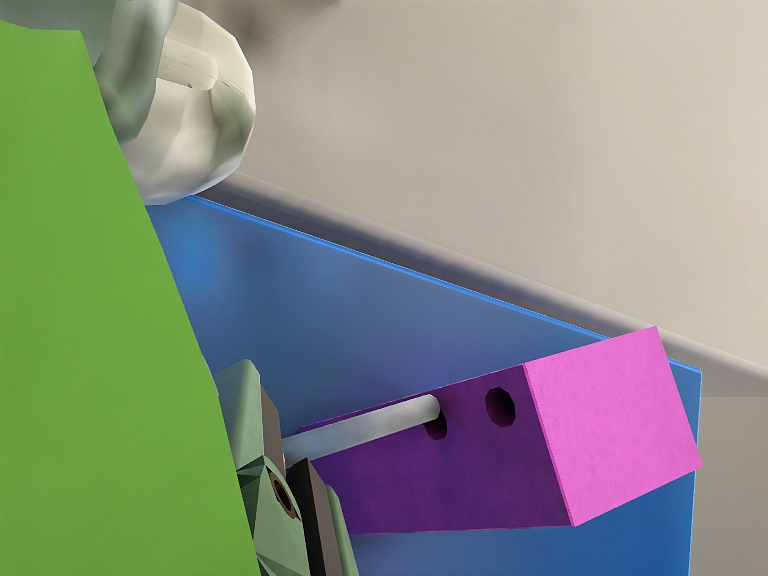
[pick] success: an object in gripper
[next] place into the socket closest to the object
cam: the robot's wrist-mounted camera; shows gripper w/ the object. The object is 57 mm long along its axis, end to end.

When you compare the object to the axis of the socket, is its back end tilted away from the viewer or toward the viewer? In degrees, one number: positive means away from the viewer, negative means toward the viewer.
1
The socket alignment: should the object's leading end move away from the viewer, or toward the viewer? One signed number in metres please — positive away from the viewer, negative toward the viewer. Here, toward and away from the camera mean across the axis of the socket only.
0.0032
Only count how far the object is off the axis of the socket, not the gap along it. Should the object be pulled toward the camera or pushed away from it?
pushed
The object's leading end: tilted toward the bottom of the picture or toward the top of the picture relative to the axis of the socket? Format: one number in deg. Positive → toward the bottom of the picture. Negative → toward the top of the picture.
-1
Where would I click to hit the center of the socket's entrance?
(434, 422)
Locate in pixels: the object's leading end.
(433, 405)
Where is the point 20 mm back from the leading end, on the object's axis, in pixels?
(360, 429)
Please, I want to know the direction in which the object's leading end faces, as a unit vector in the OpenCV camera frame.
[0.82, -0.16, 0.56]
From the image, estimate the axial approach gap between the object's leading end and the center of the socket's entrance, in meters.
0.0012
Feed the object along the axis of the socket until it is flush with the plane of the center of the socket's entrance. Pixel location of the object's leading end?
(437, 404)
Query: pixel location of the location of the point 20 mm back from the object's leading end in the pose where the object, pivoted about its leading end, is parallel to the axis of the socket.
(361, 427)
